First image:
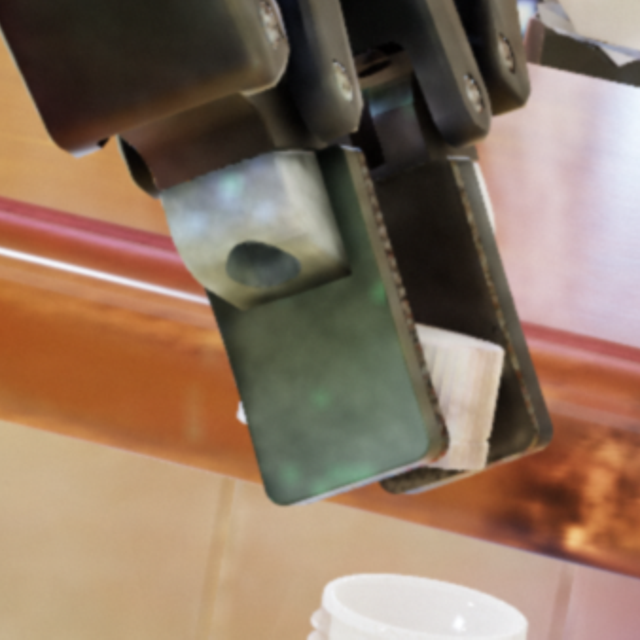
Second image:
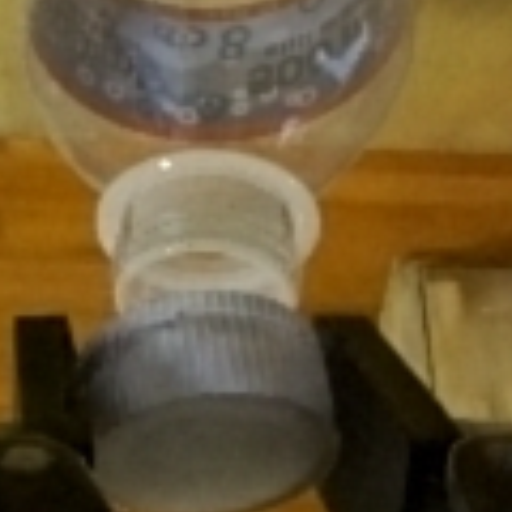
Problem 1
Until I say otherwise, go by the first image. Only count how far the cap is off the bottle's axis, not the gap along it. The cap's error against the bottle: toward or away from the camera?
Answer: Away
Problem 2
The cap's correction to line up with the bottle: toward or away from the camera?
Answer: Toward
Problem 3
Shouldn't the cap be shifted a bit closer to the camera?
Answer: Yes
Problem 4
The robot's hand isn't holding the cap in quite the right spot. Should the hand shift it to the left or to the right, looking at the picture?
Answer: It should shift it to the right.
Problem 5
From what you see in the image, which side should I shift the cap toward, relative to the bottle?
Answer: The right
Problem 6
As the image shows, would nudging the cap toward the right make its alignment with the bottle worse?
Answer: No
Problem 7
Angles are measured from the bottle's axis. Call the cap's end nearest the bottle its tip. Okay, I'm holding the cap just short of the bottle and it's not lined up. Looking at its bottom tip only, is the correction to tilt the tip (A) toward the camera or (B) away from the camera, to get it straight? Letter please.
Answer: B
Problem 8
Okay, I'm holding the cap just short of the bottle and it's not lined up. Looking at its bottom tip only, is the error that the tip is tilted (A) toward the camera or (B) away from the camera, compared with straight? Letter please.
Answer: A
